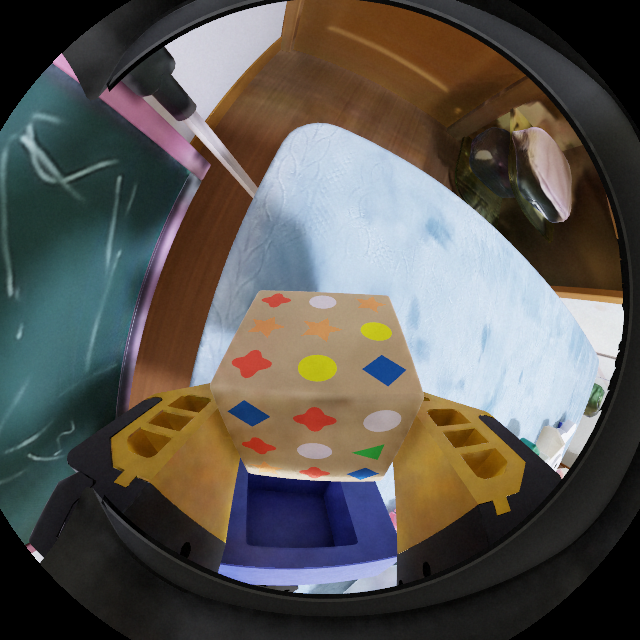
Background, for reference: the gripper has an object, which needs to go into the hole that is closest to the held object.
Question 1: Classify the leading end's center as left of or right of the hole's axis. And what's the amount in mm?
Left, 6.1 mm
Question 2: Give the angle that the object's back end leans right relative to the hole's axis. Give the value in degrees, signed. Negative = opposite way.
-10
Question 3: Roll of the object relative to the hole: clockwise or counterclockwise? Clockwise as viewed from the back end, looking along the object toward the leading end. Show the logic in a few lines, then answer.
Across its leading end, its midline runs from (259, 422) to (377, 428)
Matched to the hole, that would run from (258, 430) to (375, 420)
So it's rolled about 10° clockwise
Answer: Clockwise
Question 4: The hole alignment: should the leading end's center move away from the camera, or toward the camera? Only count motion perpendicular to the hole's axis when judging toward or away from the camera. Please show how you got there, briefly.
Leading end at (318, 427), hole at (298, 503)
Gap along the axis ≈ 56.8 mm
Pushed straight in, it lands at (292, 492)
Its miss has a component of 7.3 px away from the camera
Scale that way ≈ 1.3 px/mm
Offset = 7.3 / 1.3 = 5.6 mm
Answer: Toward
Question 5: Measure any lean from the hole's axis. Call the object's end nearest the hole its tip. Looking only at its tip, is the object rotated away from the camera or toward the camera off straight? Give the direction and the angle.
Away from the camera, 20°
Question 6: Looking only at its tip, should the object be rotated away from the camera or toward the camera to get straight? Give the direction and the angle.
Toward the camera, 20°
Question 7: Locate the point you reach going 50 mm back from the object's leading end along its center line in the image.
(320, 343)
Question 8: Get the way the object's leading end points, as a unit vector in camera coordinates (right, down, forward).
[-0.02, 0.84, 0.54]
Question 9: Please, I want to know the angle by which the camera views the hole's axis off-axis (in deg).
34 degrees
